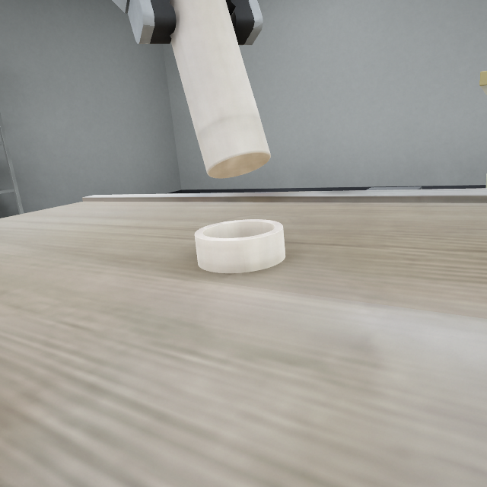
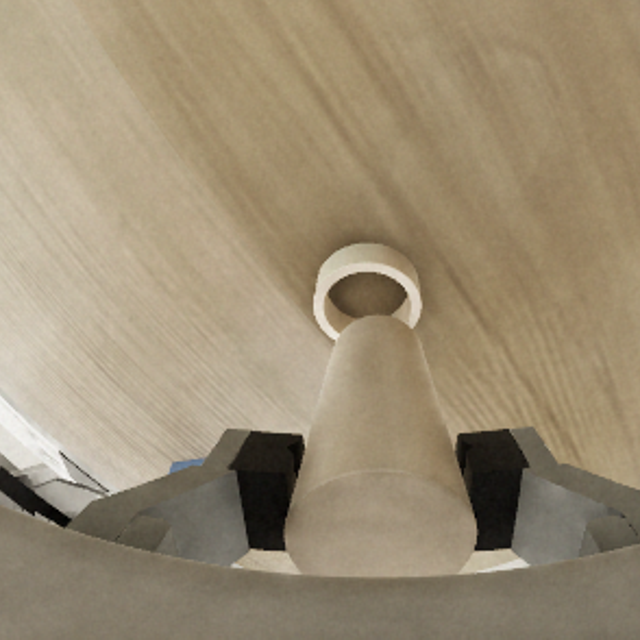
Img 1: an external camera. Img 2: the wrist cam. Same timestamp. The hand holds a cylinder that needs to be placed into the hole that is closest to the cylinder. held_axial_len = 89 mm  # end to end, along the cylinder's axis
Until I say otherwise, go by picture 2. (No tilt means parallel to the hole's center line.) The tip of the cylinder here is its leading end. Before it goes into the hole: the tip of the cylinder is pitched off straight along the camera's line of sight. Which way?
Away from the lens

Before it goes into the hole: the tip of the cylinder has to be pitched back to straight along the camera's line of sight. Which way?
Toward the lens

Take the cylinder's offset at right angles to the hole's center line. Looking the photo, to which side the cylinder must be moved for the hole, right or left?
Left

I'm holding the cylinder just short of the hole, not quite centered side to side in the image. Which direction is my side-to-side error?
Rightward.

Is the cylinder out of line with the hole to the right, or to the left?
right
